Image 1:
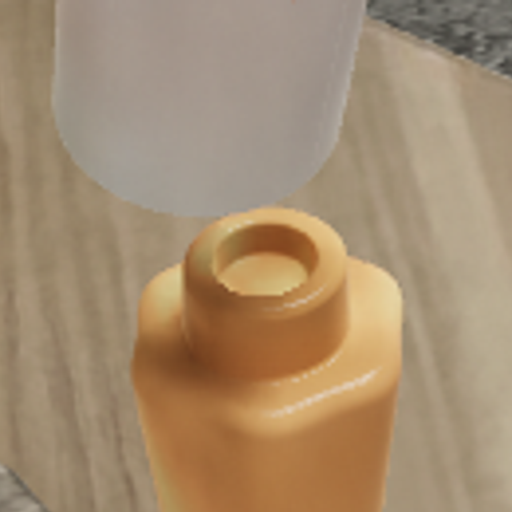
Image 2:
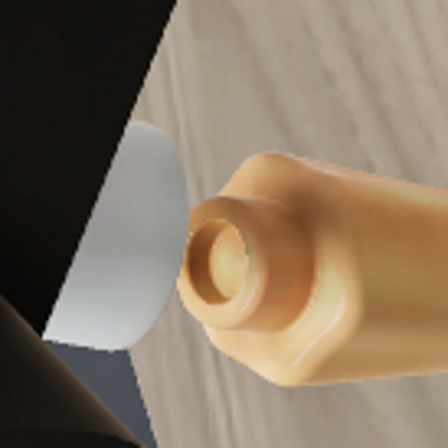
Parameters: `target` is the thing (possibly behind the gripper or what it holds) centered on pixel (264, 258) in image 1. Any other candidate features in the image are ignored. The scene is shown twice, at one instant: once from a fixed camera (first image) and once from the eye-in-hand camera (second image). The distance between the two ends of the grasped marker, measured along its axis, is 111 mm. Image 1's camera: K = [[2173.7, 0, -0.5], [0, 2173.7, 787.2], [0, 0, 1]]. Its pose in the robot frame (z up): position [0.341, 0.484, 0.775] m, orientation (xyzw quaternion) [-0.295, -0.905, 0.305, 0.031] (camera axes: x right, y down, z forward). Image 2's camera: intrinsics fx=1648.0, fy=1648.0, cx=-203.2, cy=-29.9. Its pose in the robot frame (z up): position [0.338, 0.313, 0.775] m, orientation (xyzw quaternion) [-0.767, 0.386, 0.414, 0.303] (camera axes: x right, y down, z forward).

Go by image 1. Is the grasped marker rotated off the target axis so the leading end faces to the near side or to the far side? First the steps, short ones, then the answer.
If it were straight, the grasped marker would be seen about 52° from end-on
It's seen about 44° from end-on
Its tail end leans 52 - 44 = 8° to the near side, so its leading end points to the far side
=> Far side

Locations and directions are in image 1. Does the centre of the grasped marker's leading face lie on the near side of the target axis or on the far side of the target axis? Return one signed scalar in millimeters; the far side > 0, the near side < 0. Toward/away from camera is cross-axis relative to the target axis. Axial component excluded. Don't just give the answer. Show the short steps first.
Image 1: leading end at [196, 107], target at [264, 258]
Image 2: leading end at [126, 235], target at [215, 261]
Let g be the gap along the axis, d the offset away from image 1's camera, and s the offset to the right in image 1
s ≈ -3.8 mm
In image 1 it looks 9.1 mm out along the axis: 0.75 g + 0.66 d + 0.01 s = 9.1
In image 2 it looks -1.4 mm across the axis (down is positive): 0.95 d + 0.3 s = -1.4
Solving: g = 12.4 mm, d = -0.3 mm
=> -0.3

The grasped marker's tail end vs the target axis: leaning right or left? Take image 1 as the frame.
Right
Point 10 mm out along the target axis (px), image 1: [260, 133]
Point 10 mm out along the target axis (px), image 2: [120, 253]
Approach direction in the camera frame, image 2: [0.87, 0.15, 0.47]
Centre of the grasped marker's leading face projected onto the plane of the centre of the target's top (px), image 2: [246, 246]
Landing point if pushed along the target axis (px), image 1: [206, 265]
